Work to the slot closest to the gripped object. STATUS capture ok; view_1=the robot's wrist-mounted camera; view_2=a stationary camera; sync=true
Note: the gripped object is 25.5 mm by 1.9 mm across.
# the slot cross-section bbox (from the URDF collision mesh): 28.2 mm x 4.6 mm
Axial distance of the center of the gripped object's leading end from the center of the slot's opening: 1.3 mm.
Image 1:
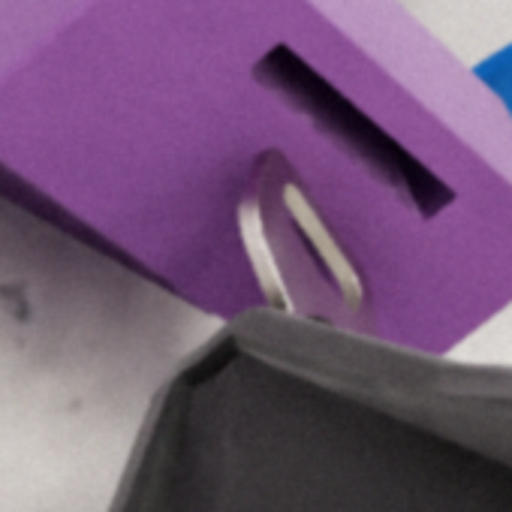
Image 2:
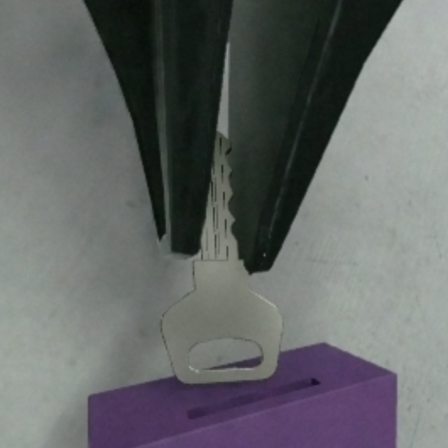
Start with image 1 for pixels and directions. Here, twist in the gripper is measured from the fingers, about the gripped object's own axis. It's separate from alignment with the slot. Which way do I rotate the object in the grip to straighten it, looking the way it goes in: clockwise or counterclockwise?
counterclockwise
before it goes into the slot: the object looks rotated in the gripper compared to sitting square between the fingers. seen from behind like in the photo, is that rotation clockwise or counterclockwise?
clockwise
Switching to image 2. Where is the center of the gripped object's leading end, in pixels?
(227, 382)
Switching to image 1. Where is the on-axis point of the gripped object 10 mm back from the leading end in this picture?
(314, 282)
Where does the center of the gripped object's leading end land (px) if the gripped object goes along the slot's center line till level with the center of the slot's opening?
(313, 206)
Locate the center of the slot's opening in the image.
(356, 136)
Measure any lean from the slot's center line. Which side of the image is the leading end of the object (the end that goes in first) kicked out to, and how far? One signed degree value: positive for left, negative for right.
-13°
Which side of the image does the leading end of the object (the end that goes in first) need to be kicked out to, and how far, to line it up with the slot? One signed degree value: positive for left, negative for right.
13°
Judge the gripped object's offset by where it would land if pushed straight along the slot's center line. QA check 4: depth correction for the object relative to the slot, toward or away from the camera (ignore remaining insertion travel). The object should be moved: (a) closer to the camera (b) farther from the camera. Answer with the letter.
a
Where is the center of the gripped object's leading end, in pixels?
(316, 214)
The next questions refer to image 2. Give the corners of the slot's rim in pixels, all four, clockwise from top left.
(184, 410), (312, 377), (322, 383), (189, 419)
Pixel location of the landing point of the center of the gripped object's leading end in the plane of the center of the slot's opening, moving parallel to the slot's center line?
(228, 387)
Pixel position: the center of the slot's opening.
(256, 396)
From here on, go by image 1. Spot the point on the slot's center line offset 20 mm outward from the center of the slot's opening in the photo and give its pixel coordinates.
(409, 267)
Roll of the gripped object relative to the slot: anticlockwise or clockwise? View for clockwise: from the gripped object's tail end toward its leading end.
Clockwise
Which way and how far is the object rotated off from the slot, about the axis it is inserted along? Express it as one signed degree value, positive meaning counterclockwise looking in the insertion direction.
-12°
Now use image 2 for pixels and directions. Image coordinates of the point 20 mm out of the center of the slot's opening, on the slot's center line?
(243, 297)
